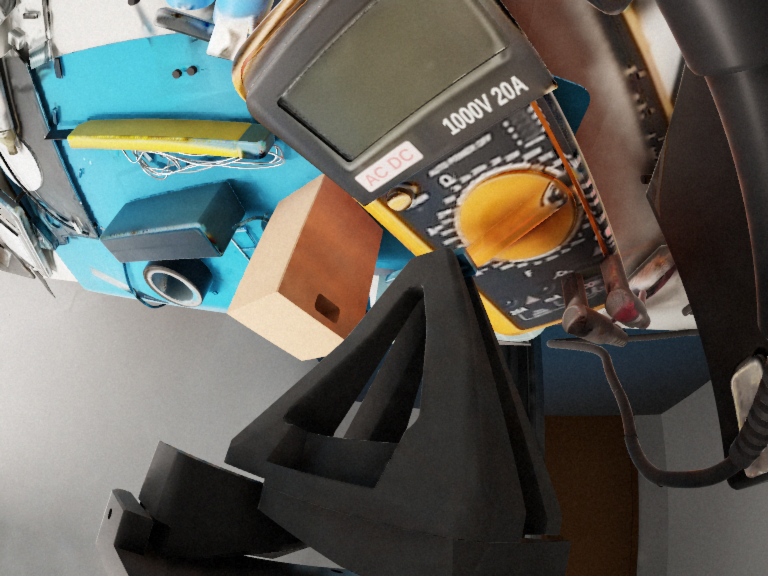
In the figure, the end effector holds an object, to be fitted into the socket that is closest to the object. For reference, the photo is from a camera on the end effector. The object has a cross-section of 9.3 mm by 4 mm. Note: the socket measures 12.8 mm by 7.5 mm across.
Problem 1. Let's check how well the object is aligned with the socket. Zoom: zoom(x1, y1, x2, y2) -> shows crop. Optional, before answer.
zoom(260, 220, 500, 460)
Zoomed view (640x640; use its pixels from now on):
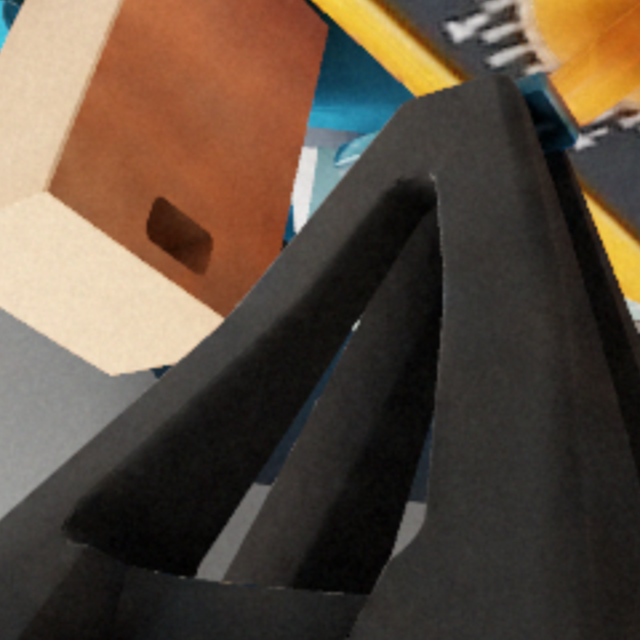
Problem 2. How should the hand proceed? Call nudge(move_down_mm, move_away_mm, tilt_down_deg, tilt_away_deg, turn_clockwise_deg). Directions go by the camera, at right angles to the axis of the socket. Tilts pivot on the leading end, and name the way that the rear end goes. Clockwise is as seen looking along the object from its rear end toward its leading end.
nudge(0.3, 0.5, 1, 0, -10)
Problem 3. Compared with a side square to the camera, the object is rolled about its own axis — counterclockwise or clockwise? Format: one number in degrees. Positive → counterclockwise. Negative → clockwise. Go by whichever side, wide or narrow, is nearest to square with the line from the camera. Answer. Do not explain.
+35
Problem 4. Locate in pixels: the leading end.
[353, 179]
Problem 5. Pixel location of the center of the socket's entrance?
[180, 236]
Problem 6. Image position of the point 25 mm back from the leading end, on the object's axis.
[531, 117]
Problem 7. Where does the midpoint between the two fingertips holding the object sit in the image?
[483, 119]
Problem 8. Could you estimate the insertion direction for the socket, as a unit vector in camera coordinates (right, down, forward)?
[-0.79, 0.26, 0.56]
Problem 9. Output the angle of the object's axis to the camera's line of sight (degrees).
58°
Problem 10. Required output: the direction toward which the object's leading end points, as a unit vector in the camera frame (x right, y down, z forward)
[-0.78, 0.28, 0.56]
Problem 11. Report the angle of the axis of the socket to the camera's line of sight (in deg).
47°
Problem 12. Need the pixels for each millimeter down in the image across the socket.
6.9
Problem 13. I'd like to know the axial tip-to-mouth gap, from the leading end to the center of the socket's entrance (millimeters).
31 mm
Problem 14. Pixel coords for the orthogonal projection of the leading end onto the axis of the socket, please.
[356, 180]
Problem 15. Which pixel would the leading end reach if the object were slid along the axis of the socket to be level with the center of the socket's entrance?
[177, 235]
